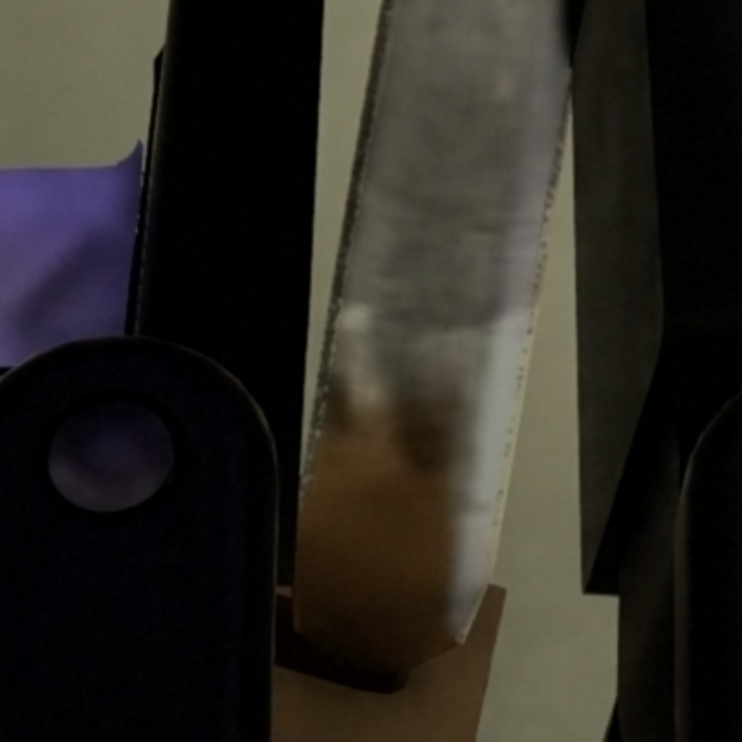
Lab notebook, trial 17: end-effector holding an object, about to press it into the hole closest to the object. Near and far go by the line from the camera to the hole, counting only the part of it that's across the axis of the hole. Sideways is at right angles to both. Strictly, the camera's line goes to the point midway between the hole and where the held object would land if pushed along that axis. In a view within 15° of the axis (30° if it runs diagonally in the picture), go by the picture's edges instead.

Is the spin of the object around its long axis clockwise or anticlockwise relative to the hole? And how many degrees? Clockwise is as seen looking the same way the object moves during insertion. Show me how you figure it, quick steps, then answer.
Across its leading end, its midline runs from [327, 651] to [422, 658]
Matched to the hole, that would run from [328, 645] to [421, 665]
So it's rolled about 8° anticlockwise
Answer: anticlockwise, 8°

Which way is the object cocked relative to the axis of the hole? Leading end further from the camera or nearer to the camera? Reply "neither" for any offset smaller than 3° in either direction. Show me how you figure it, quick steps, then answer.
Leading end at [375, 655]
50 mm back along its center line: [424, 353]
If it were straight, that would be at [556, 340]
The difference has a component of 68.2 px nearer to the camera
At about 11.92 px/mm, that's 68.2 / 11.92 = 5.7 mm
Its rear end leans asin(5.7 / 50) = 7° that way, so its leading end points further from the camera
Answer: further

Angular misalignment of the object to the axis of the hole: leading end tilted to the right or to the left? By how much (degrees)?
right, 9°
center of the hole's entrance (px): [311, 639]
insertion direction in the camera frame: [-0.35, 0.62, 0.70]
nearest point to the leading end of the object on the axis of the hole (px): [314, 633]
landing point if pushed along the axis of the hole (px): [372, 660]
